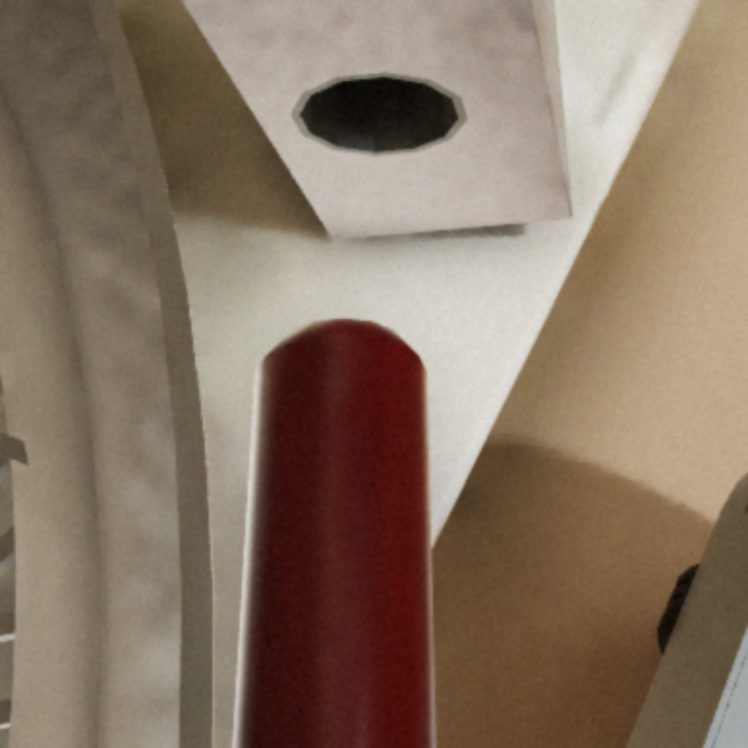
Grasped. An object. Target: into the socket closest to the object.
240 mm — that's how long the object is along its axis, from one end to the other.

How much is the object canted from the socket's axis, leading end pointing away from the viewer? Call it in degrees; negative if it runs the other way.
3

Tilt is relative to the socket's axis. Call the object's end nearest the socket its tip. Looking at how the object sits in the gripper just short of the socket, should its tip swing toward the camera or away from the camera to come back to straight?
Its tip should swing 3° toward the camera.

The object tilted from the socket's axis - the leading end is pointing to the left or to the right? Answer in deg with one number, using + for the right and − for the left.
0

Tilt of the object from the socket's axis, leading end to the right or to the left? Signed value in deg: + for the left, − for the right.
0

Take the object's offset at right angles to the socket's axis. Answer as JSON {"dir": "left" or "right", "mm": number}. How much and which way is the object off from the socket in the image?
{"dir": "left", "mm": 4.5}

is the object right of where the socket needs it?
no

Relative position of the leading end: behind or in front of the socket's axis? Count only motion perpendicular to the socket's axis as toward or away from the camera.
Behind

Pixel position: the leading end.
(342, 339)

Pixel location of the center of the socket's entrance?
(379, 116)

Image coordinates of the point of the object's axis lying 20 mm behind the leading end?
(339, 508)

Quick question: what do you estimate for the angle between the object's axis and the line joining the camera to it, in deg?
69 degrees

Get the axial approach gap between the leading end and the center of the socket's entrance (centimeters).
3.05 cm

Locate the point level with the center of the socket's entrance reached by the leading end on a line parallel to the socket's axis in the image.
(346, 121)

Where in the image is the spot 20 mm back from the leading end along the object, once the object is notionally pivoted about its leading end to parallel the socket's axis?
(338, 510)
